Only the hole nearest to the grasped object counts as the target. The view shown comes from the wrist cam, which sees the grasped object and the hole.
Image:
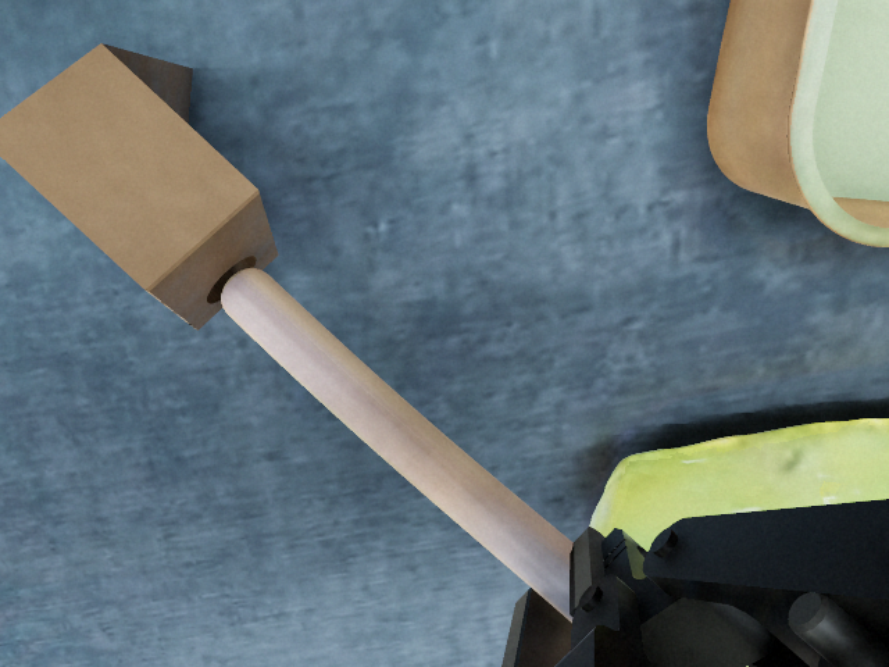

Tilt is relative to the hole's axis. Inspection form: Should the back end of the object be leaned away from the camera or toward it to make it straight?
The back end should be leaned 8.1° away from the camera.
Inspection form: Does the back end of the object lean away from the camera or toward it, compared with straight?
The back end leans 8.1° toward the camera.
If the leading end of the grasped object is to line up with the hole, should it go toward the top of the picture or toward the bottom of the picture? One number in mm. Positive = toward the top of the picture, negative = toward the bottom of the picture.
-0.1
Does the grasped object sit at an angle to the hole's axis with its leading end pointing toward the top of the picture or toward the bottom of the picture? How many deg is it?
1.0° down
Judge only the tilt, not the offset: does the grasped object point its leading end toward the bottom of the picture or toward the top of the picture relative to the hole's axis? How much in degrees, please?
1.0° down
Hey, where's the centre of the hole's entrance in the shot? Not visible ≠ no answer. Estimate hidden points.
(232, 280)
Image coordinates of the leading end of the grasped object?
(235, 283)
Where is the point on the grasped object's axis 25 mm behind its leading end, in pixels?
(302, 342)
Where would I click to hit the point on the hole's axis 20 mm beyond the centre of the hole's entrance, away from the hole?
(286, 330)
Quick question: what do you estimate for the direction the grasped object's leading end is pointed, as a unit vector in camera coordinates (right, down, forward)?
[-0.75, -0.65, 0.12]
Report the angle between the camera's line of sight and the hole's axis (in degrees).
73.2
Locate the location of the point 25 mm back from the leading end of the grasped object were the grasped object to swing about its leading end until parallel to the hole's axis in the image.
(303, 345)
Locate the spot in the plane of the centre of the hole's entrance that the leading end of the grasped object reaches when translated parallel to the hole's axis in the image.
(232, 279)
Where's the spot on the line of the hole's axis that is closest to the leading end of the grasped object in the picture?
(235, 283)
